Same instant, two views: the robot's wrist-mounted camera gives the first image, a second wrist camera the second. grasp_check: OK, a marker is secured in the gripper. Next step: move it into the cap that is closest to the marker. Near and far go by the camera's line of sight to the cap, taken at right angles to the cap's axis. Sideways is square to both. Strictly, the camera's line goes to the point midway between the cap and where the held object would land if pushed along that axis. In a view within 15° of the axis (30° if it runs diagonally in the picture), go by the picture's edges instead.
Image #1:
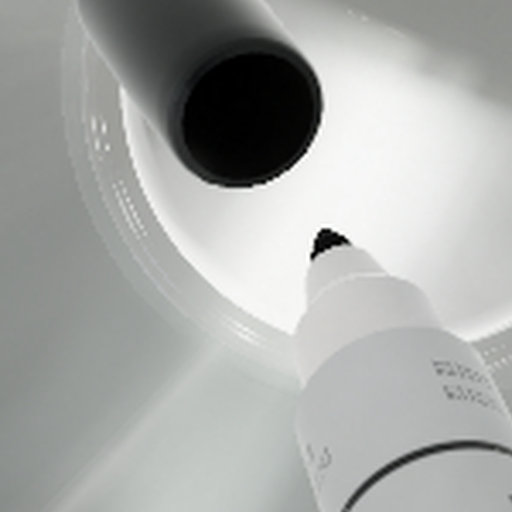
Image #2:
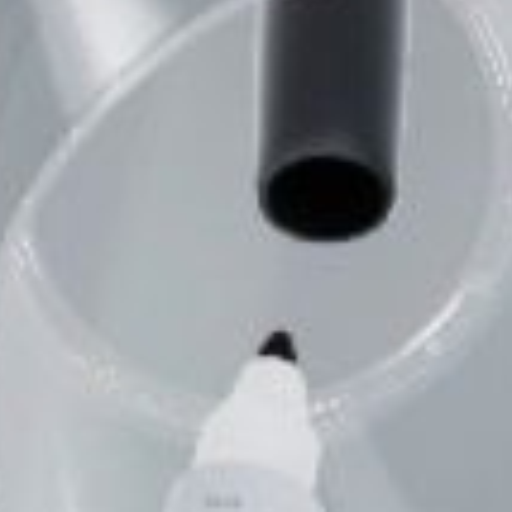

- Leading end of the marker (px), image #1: (324, 234)
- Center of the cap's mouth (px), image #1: (248, 117)
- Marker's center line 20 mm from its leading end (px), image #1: (380, 373)
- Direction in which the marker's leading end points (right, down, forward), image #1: [-0.24, -0.56, 0.79]
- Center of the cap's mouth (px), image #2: (325, 198)
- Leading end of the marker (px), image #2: (281, 333)
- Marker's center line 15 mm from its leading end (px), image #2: (260, 439)
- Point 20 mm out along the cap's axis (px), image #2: (319, 346)
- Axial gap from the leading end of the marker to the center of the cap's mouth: 16.7 mm
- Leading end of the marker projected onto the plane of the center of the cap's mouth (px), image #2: (288, 211)
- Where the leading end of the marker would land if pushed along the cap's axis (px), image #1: (265, 156)

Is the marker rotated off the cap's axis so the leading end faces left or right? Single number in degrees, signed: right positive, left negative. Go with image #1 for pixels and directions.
9

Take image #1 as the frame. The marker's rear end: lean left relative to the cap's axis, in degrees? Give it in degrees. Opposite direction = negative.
9

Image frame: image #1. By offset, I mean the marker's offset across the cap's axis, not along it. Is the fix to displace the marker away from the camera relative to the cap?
No

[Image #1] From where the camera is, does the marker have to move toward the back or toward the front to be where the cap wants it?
front

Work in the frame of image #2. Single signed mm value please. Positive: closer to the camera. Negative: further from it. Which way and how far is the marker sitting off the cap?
-2.5
